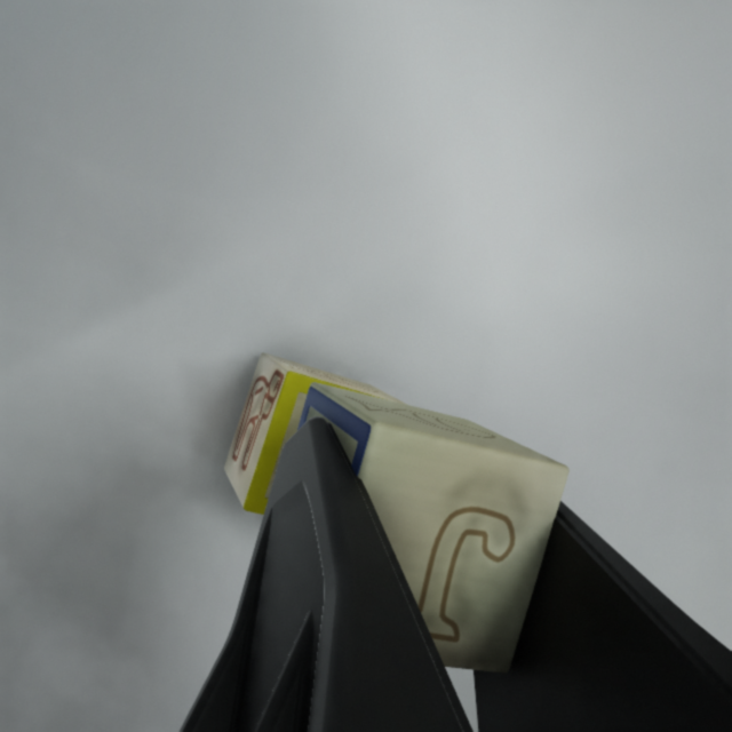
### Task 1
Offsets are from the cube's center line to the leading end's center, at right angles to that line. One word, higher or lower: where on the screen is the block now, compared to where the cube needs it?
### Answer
higher

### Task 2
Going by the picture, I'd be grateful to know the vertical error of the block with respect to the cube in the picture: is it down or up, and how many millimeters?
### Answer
Up, 4 mm

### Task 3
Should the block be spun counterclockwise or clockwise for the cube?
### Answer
Clockwise

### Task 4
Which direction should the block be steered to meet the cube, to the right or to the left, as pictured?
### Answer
It should be steered to the right.

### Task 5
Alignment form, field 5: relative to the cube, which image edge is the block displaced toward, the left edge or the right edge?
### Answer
Left edge
